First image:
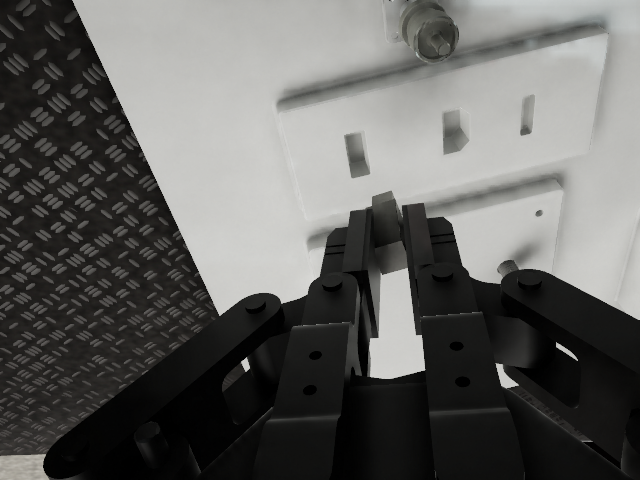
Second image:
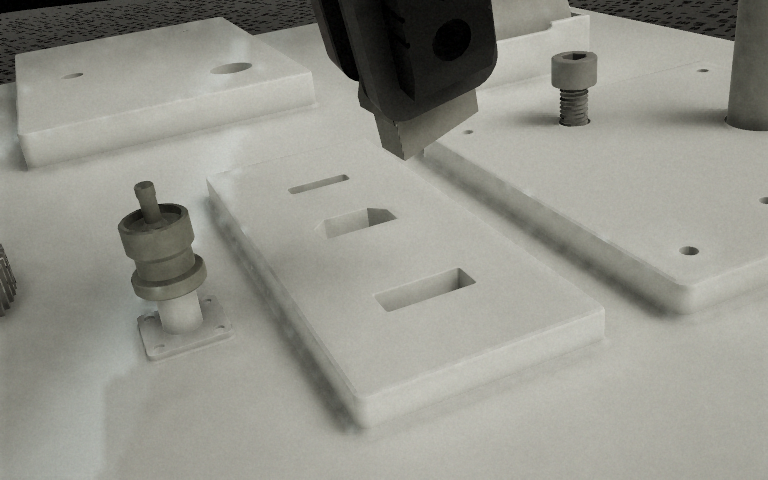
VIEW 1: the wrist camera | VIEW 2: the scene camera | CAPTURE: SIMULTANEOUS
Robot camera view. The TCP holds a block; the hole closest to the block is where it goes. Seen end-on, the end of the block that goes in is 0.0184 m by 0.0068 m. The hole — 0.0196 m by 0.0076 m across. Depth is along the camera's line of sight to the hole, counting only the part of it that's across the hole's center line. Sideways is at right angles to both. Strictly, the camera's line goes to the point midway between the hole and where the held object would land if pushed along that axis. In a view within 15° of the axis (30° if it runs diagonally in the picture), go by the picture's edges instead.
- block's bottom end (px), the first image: [390, 216]
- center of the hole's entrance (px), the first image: [357, 155]
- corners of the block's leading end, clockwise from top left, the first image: [371, 196], [391, 190], [409, 236], [390, 241]
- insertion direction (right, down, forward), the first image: [-0.16, -0.65, 0.75]
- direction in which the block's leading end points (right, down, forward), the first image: [0.10, -0.52, 0.85]
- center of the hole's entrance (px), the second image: [424, 288]
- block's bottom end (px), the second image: [430, 129]
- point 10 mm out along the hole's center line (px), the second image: [420, 243]
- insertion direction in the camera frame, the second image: [0.11, 0.88, 0.46]
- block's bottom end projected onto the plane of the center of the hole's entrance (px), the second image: [442, 271]
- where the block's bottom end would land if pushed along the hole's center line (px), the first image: [370, 166]
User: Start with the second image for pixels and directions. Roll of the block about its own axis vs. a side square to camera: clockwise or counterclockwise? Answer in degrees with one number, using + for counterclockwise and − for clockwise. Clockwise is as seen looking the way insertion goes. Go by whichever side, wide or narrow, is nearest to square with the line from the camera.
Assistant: 35
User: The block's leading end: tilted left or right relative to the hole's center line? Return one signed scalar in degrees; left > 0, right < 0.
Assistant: -6
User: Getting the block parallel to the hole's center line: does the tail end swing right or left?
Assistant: right
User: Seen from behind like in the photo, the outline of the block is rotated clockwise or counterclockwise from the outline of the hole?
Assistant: counterclockwise
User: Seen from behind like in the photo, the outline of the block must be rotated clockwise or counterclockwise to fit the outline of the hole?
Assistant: clockwise
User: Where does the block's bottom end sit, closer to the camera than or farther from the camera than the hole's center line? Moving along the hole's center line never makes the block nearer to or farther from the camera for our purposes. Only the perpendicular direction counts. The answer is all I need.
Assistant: farther
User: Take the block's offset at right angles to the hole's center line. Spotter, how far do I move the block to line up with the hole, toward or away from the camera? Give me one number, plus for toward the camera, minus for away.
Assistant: +6.3 mm
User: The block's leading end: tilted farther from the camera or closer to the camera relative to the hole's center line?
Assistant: farther
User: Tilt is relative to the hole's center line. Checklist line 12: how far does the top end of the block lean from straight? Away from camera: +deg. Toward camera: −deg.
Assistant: -17°
